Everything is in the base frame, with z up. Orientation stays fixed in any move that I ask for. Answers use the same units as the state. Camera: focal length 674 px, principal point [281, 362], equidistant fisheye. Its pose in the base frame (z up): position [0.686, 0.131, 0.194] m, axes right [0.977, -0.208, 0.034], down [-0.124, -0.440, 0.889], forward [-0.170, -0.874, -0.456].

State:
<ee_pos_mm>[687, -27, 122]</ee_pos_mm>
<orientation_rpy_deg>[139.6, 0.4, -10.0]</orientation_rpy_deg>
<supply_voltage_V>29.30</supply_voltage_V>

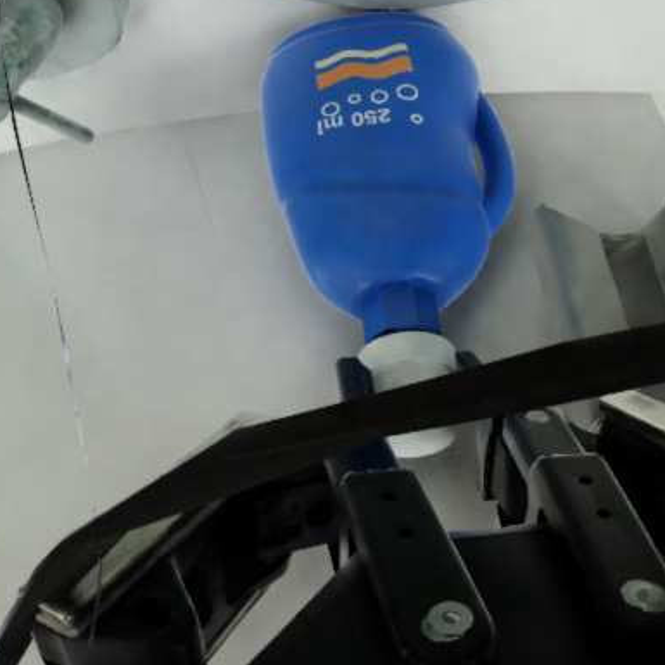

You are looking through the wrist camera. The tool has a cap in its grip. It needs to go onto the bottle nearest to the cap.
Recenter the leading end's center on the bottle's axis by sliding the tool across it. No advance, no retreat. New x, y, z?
[687, -23, 122]
